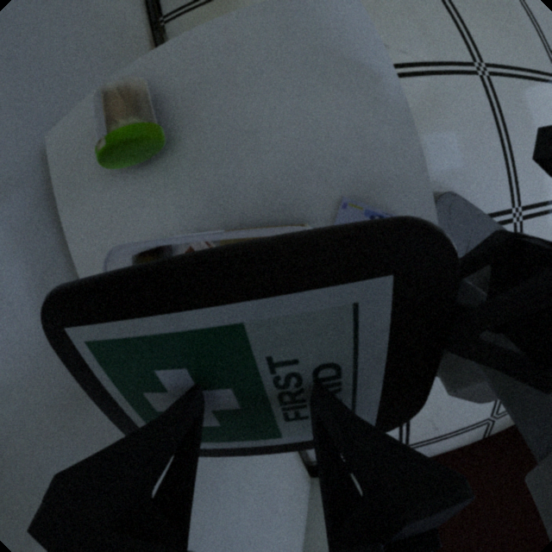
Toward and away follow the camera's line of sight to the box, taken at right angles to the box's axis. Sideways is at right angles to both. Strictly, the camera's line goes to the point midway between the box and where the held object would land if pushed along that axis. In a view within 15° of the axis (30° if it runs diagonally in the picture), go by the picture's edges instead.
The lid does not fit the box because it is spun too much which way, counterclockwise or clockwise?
counterclockwise
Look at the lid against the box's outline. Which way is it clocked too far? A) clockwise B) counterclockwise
B
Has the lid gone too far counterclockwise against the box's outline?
Yes
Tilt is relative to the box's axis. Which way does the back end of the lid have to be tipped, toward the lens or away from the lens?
Toward the lens
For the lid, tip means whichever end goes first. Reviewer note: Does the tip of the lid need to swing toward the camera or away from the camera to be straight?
The tip needs to swing 3° away from the camera.
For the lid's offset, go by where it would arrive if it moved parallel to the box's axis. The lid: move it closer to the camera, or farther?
Farther
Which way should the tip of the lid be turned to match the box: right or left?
Right
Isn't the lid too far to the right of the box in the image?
Yes
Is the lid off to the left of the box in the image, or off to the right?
It's off to the right.
